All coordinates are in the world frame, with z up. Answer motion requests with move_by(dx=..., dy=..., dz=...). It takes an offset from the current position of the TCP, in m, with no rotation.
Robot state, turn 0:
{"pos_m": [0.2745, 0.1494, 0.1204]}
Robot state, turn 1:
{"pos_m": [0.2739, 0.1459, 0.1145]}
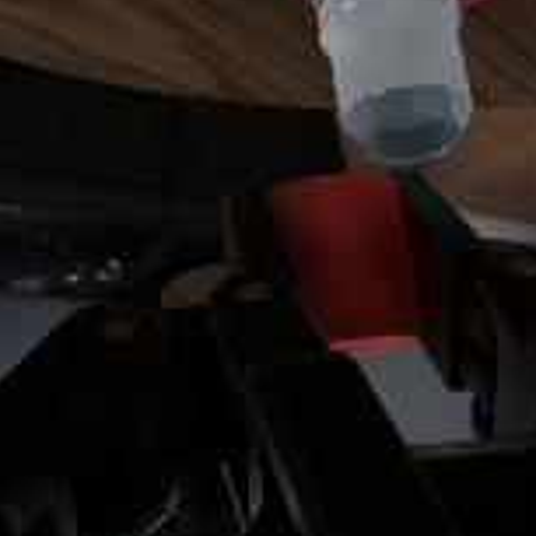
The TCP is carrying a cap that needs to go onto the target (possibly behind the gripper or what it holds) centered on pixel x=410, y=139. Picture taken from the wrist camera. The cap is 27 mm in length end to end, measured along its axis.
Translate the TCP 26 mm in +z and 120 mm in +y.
move_by(dx=0.0000, dy=0.1200, dz=0.0260)
